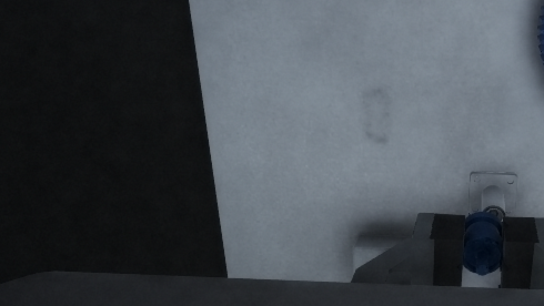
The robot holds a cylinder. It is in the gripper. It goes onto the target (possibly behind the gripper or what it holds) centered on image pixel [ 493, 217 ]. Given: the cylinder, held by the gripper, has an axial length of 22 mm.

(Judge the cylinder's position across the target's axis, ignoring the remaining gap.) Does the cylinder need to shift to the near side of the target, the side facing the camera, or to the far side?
near

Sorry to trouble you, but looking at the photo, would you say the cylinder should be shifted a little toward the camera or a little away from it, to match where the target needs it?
toward
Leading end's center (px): (482, 229)
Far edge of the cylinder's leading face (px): (482, 248)
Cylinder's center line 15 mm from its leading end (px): (481, 256)
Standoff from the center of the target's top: 5 mm
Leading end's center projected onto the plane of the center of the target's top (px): (482, 222)
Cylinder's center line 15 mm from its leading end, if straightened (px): (482, 257)
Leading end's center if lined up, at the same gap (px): (493, 224)
